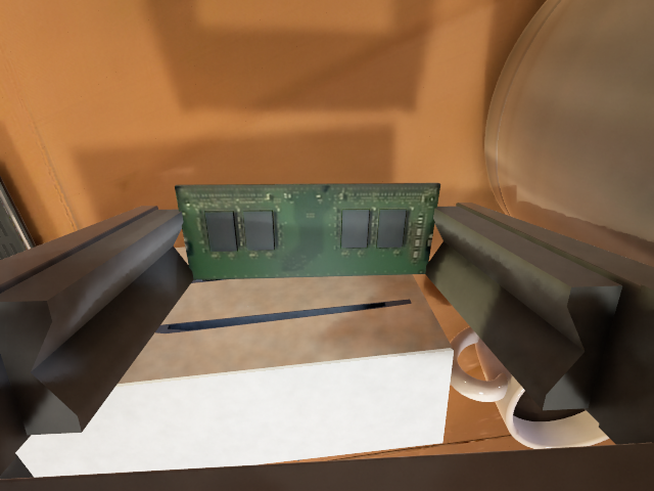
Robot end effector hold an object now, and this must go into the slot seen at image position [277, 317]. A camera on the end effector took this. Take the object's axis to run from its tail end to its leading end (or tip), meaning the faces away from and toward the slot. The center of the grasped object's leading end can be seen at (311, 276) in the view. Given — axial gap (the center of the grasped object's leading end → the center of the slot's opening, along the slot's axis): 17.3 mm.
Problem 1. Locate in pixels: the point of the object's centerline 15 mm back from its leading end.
(311, 230)
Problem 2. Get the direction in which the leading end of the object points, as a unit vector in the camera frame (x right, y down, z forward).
[-0.01, 0.90, 0.44]
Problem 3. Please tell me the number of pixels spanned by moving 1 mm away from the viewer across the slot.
1.9
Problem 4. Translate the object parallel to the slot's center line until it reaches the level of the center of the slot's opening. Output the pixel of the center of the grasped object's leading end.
(316, 322)
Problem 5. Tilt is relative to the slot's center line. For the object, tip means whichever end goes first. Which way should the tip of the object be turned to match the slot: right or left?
Right
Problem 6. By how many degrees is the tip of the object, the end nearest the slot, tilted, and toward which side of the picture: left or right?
5° to the left
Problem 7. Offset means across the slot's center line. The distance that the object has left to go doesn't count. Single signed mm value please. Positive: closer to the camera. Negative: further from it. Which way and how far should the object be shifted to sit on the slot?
-5.7
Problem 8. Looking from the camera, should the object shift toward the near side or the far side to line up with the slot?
Far side
